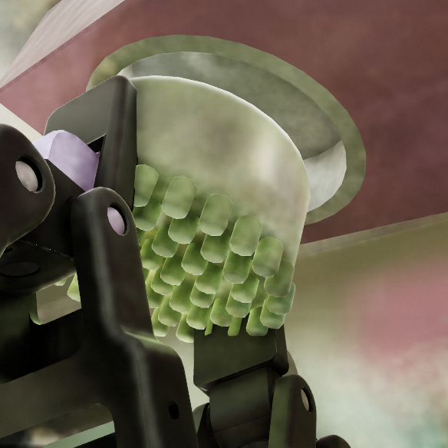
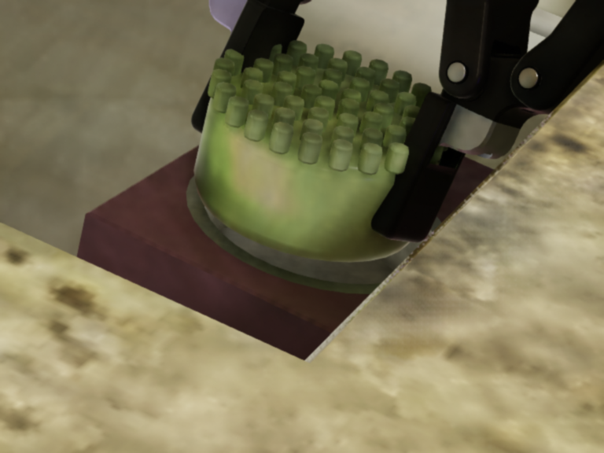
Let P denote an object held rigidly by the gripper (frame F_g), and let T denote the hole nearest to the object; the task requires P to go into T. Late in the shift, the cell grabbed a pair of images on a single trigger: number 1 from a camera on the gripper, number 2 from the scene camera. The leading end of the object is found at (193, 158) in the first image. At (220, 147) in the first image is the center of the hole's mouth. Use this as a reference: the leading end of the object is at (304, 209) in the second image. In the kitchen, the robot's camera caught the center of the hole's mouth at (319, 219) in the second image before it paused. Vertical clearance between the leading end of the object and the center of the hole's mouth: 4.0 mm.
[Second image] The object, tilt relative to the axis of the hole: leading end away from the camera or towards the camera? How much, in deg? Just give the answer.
Towards, 1 degree

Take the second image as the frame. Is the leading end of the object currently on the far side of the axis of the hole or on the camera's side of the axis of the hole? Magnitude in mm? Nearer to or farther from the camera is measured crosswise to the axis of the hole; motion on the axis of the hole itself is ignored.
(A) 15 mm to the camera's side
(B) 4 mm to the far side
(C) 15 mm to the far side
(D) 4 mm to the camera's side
D

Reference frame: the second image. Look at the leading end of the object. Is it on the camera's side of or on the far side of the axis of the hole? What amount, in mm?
Camera's side, 4 mm

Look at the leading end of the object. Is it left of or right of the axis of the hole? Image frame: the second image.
Left

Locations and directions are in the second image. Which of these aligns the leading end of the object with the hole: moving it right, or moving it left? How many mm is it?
Right, 5 mm
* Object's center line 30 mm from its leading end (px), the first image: (153, 260)
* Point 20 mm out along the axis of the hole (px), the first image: (197, 212)
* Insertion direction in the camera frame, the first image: [0.27, -0.76, 0.59]
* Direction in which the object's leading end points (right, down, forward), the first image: [0.26, -0.74, 0.61]
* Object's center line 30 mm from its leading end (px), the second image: (330, 108)
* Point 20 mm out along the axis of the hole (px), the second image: (337, 153)
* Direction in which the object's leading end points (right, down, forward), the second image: [-0.22, 0.86, 0.45]
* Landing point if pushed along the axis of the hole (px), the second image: (301, 222)
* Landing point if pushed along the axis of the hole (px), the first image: (197, 147)
